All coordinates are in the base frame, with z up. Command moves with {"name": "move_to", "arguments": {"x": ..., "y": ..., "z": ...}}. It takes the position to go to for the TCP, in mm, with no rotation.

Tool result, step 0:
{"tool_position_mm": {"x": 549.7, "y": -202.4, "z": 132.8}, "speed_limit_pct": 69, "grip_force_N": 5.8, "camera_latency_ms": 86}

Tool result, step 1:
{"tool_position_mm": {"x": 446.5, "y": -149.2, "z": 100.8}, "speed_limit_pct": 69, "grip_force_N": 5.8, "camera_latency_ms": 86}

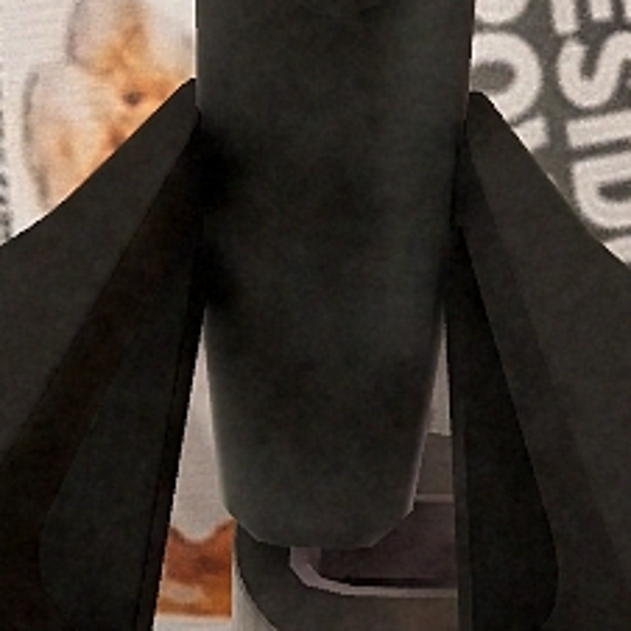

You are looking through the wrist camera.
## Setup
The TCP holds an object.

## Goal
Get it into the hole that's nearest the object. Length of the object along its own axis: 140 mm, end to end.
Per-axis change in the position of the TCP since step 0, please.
{"x": -103.2, "y": 53.2, "z": -32.0}
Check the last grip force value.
5.8 N
